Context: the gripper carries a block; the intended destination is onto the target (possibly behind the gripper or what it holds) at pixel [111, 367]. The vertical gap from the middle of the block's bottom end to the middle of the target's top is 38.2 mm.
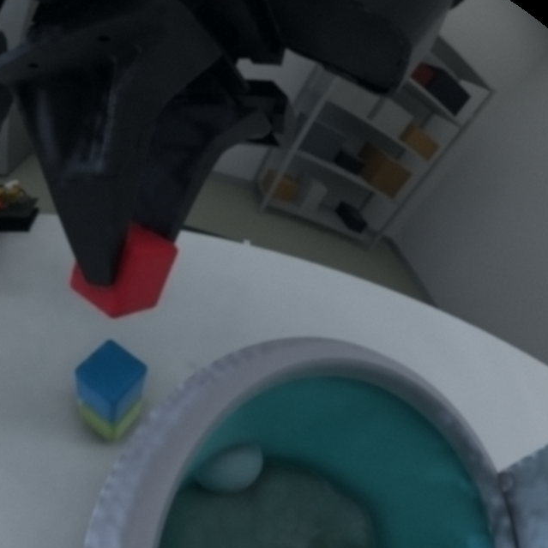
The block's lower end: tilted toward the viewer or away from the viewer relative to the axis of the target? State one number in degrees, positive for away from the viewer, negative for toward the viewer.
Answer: -20
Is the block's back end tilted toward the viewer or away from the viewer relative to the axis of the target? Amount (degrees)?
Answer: away, 20°
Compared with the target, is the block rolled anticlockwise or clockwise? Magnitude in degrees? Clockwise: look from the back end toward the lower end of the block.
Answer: clockwise, 6°
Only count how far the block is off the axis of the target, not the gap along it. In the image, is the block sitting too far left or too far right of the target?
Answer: Left
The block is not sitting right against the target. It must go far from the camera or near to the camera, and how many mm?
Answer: Near to the camera, by 4.5 mm.
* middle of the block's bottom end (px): (112, 298)
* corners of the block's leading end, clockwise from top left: (66, 288), (112, 280), (156, 309), (112, 322)
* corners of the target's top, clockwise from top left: (73, 369), (110, 336), (148, 365), (113, 402)
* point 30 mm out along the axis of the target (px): (115, 323)
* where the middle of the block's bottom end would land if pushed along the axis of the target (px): (107, 358)
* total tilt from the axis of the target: 22°
